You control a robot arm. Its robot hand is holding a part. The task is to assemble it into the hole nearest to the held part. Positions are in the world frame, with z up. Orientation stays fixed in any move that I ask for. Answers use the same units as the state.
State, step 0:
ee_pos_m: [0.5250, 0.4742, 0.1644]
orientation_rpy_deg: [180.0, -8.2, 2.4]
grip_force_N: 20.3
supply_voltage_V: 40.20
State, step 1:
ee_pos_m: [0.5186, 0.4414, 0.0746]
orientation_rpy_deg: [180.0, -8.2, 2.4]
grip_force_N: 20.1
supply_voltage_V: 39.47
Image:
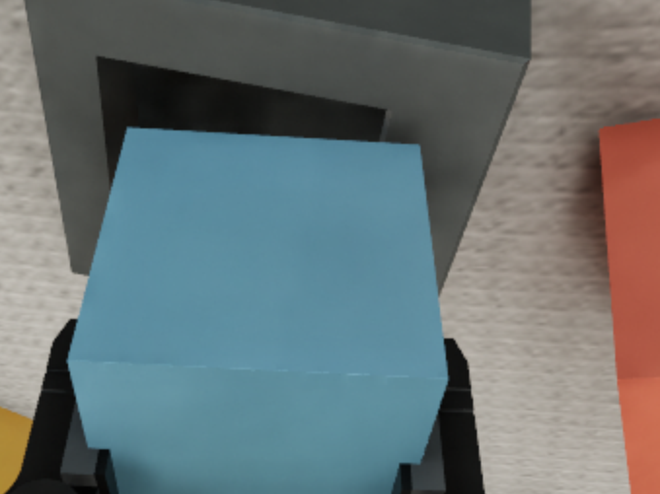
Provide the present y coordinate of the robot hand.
0.4414
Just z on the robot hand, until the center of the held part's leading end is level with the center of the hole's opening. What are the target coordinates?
[0.5186, 0.4414, 0.0624]
